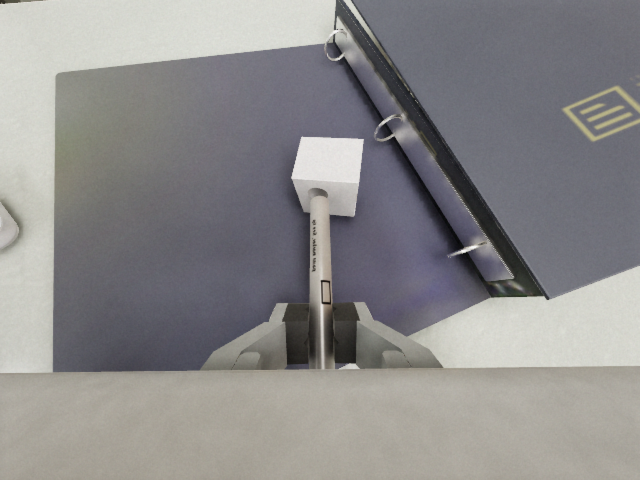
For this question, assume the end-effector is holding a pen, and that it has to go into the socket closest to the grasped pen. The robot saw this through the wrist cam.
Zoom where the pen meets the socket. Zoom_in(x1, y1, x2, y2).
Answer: zoom_in(280, 160, 380, 260)
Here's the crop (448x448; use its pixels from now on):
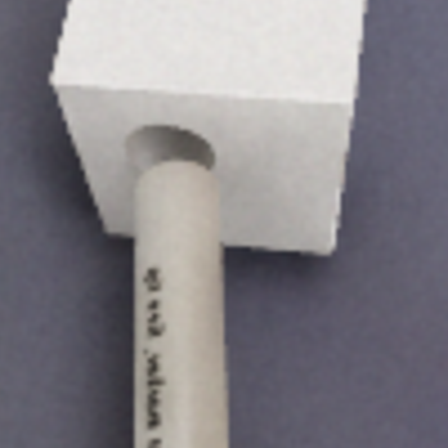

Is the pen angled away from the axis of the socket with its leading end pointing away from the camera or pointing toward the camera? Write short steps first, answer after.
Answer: If it were straight, the pen would be seen about 59° from end-on
It's seen about 53° from end-on
Its tail end leans 59 - 53 = 6° toward the camera, so its leading end points away from the camera
=> away

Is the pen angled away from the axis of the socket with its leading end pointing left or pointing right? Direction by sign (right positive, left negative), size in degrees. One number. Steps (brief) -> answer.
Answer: Leading end at (177,182)
30 mm back along its center line: (180,390)
If it were straight, that would be at (139,397)
The difference has a component of 38.6 px right
At about 8.43 px/mm, that's 38.6 / 8.43 = 4.6 mm
Its tail end leans asin(4.6 / 30) = 9° that way, so its leading end points left
=> -9

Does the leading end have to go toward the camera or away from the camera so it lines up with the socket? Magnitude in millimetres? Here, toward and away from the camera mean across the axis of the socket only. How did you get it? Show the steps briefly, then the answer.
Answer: Leading end at (177,182), socket at (169,152)
Gap along the axis ≈ 5.5 mm
Pushed straight in, it lands at (184,146)
Its miss has a component of 8.9 px toward the camera
Scale that way ≈ 4.1 px/mm
Offset = 8.9 / 4.1 = 2.2 mm
=> away, 2.2 mm

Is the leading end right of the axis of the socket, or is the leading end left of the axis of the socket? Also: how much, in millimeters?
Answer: right, 1.8 mm

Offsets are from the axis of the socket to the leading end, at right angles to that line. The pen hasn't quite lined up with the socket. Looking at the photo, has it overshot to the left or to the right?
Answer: It has overshot to the right.
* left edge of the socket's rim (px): (123,143)
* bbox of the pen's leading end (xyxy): [136, 155, 218, 206]
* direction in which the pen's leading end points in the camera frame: [-0.01, -0.90, 0.44]
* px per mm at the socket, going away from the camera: 4.0
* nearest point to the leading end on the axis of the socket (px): (163,188)
